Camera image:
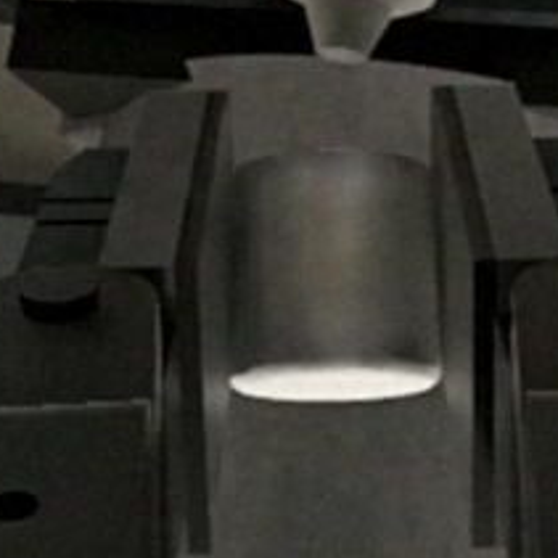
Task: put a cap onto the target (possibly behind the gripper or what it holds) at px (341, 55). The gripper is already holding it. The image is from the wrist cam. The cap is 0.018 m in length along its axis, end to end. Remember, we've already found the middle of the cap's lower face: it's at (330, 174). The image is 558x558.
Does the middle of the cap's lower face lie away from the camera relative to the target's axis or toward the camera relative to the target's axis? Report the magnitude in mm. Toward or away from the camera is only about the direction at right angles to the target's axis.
Away, 0.1 mm
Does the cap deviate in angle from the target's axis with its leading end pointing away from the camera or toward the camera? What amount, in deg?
Away, 2 degrees
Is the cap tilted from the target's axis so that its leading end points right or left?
Left
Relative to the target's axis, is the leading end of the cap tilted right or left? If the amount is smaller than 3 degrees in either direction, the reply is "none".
Left
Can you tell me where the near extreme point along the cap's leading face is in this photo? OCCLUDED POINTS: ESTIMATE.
(334, 147)
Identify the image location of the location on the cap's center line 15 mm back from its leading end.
(334, 347)
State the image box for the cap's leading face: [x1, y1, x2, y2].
[228, 148, 433, 198]
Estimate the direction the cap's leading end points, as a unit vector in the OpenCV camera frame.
[-0.02, -0.94, 0.33]
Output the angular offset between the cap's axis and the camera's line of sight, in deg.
76 degrees
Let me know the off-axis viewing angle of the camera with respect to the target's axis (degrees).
74 degrees
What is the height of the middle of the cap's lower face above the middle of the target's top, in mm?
10.8 mm
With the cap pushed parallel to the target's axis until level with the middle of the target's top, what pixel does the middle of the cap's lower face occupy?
(347, 56)
